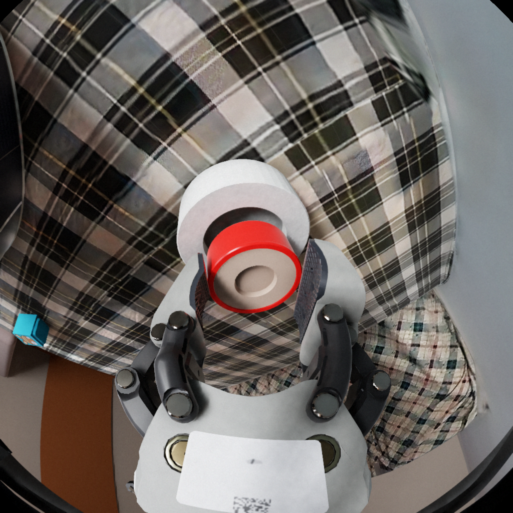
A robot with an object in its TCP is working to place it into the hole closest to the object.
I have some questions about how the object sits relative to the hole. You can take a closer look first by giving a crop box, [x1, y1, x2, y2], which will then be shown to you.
[150, 160, 310, 320]
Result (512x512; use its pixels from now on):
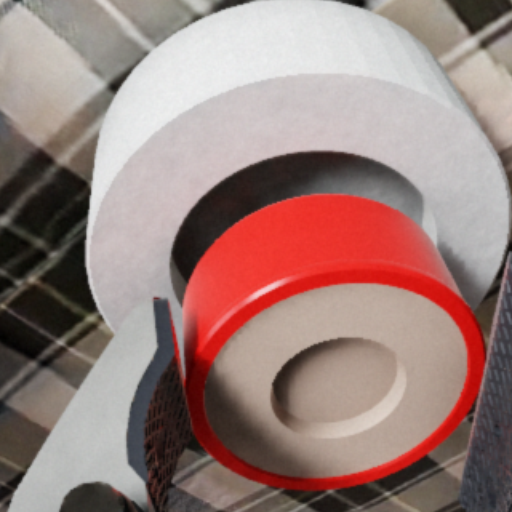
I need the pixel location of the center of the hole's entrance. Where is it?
(306, 264)
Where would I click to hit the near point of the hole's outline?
(280, 155)
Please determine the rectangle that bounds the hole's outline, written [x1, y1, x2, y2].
[170, 151, 436, 355]
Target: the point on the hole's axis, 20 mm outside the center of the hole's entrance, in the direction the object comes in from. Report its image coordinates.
(323, 339)
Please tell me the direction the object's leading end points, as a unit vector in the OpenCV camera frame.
[-0.19, -0.61, 0.77]
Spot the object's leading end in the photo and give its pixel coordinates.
(316, 306)
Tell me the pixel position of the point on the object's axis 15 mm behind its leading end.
(330, 357)
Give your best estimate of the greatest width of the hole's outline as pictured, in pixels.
271
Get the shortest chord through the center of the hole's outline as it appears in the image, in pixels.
200
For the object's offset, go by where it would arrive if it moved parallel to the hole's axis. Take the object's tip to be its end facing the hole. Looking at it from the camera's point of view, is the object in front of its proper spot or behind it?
behind
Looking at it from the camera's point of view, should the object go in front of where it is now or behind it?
front
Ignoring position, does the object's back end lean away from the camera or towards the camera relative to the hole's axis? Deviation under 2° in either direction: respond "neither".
Towards
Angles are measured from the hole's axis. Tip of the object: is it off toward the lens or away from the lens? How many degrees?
Away from the lens, 7°
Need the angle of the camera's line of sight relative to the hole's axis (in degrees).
43
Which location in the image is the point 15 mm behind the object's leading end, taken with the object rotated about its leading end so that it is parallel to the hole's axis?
(329, 364)
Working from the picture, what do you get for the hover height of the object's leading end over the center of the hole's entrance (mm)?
6.1
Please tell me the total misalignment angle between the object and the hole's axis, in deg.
7
